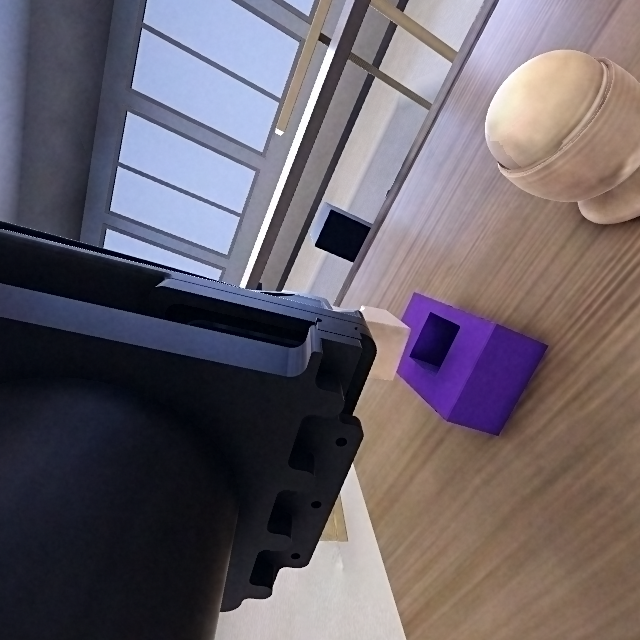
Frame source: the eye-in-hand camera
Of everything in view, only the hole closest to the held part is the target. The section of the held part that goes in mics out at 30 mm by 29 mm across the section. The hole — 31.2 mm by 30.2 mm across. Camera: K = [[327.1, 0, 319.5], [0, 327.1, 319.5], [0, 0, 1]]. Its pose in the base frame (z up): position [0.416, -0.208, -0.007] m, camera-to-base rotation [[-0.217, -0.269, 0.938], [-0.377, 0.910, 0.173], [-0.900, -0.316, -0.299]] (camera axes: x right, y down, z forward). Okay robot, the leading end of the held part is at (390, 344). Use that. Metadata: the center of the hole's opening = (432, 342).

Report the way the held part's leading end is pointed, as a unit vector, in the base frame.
[0.06, -0.13, -0.99]
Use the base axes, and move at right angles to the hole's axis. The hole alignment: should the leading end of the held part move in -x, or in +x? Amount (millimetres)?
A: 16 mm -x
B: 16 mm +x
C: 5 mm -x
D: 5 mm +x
D
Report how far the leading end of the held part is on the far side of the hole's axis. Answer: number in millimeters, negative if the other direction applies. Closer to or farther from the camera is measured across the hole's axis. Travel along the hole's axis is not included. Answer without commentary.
-4
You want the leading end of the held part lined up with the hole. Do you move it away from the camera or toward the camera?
away
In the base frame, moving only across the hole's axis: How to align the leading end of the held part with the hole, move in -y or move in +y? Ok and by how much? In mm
-y, 8 mm
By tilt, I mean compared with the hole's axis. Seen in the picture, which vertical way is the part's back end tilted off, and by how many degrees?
Down, 8°
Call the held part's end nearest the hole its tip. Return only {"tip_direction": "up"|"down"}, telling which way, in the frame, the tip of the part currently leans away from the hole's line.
{"tip_direction": "up"}
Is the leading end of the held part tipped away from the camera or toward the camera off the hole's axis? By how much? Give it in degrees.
away, 2°
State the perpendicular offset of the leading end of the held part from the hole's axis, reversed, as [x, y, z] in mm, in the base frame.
[4.9, -7.8, 0.0]
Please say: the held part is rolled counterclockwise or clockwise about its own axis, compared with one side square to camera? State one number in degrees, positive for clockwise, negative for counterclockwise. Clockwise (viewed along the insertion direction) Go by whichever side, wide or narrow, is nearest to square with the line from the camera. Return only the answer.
19
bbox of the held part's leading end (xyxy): [371, 310, 414, 381]
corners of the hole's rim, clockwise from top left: (430, 311), (460, 325), (434, 378), (408, 357)
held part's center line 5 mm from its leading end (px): (382, 342)
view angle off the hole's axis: 54°
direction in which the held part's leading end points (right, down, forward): [0.93, 0.17, 0.33]
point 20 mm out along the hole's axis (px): (403, 332)
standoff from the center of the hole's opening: 27 mm
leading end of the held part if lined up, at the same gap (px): (392, 328)
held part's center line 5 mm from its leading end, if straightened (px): (383, 341)
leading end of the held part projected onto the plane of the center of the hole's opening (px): (431, 358)
